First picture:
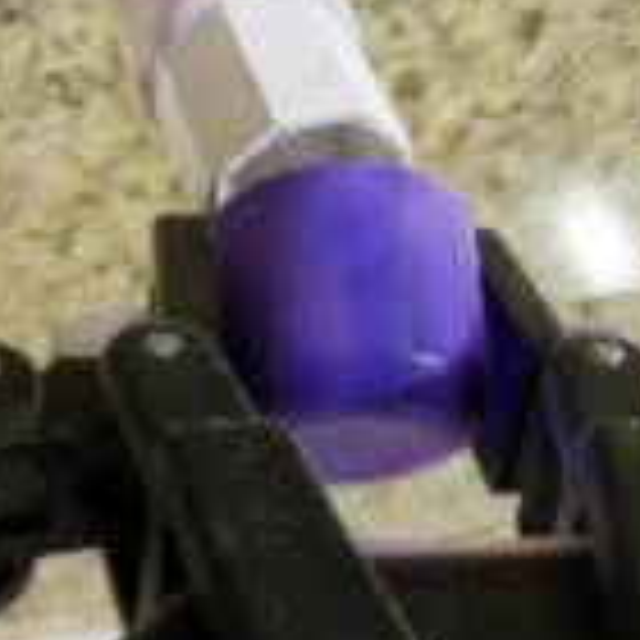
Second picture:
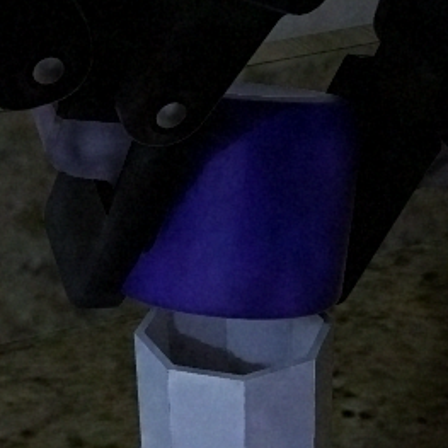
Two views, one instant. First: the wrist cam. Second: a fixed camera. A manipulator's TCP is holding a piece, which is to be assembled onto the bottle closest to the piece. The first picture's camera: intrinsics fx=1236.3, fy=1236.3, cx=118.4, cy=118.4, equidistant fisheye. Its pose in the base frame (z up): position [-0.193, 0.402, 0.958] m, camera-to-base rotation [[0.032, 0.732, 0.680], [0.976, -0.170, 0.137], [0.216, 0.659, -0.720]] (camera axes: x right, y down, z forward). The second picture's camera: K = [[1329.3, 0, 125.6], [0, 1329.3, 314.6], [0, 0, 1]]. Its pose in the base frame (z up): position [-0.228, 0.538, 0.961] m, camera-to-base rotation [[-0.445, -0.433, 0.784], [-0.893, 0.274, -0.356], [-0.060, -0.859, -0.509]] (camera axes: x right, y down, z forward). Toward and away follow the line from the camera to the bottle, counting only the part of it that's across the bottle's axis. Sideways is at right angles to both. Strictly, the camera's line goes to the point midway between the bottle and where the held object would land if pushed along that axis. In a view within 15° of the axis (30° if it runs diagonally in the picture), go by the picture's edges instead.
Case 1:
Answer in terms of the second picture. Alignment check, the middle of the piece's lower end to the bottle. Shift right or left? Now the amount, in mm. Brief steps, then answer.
Leading end at [222, 293], bottle at [233, 325]
Gap along the axis ≈ 6.4 mm
Pushed straight on, it lands at [223, 328]
Its miss has a component of 9.6 px left
Scale that way ≈ 6.35 px/mm
Offset = 9.6 / 6.35 = 1.5 mm
So: right, 1.5 mm
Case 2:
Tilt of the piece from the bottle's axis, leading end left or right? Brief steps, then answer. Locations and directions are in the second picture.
Leading end at [222, 293]
30 mm back along its center line: [239, 98]
If it were straight, that would be at [218, 112]
The difference has a component of 22.3 px right
At about 6.83 px/mm, that's 22.3 / 6.83 = 3.3 mm
Its rear end leans asin(3.3 / 30) = 6° that way, so its leading end points left
So: left
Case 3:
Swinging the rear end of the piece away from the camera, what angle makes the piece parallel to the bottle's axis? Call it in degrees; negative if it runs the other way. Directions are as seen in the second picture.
-17
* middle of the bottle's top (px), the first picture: [309, 197]
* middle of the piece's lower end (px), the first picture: [335, 230]
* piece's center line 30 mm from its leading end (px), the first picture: [351, 441]
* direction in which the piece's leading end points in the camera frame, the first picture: [0.02, -0.81, 0.58]
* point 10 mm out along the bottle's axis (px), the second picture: [232, 270]
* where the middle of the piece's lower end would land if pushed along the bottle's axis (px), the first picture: [320, 196]
